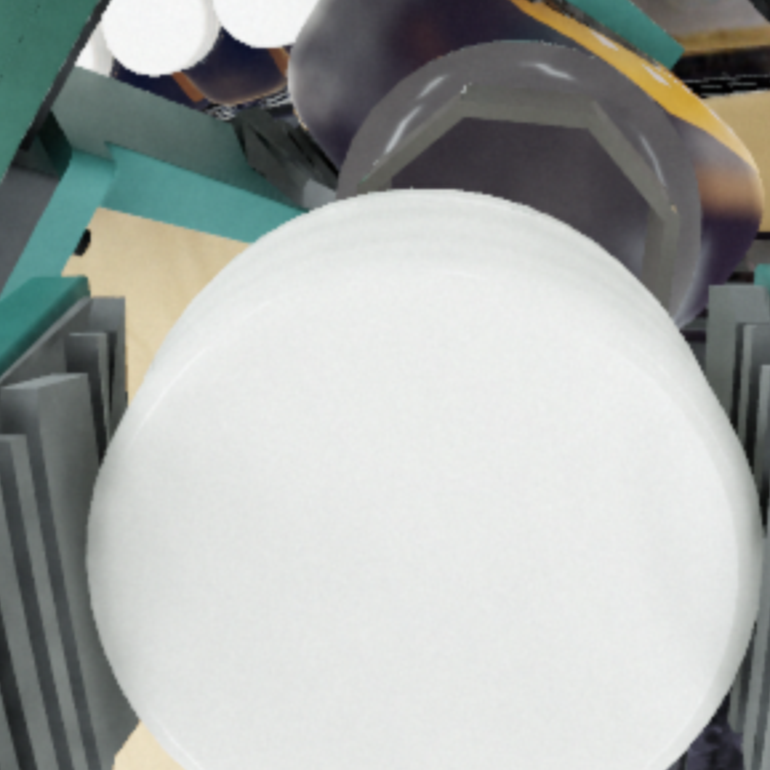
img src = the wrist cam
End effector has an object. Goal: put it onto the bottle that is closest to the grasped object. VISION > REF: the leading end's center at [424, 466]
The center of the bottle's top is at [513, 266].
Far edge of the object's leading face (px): [376, 697]
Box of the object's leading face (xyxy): [147, 187, 700, 700]
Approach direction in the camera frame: [0.07, -0.34, 0.94]
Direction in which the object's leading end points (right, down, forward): [-0.04, -0.32, 0.95]
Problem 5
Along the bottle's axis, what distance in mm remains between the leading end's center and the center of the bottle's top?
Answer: Unclear when looking along the axis: about 25 to 37 mm. A side view would help.
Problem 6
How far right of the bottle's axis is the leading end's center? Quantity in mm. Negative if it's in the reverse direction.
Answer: -3.4
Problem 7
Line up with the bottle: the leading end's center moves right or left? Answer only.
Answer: Right
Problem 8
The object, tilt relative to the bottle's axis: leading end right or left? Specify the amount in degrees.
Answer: Left, 6°
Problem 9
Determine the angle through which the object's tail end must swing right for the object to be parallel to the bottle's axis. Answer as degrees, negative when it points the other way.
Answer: -6
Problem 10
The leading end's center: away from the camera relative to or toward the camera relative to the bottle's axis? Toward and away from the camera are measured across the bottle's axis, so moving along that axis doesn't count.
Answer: Away
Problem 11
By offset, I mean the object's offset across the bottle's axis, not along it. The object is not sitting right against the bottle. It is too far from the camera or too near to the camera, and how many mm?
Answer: Too far from the camera, by 5.5 mm.
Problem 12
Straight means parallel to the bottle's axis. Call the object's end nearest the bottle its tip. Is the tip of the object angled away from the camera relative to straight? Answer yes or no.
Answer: yes
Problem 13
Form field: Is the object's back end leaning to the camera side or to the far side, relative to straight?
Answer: The back end leans 2° to the camera side.
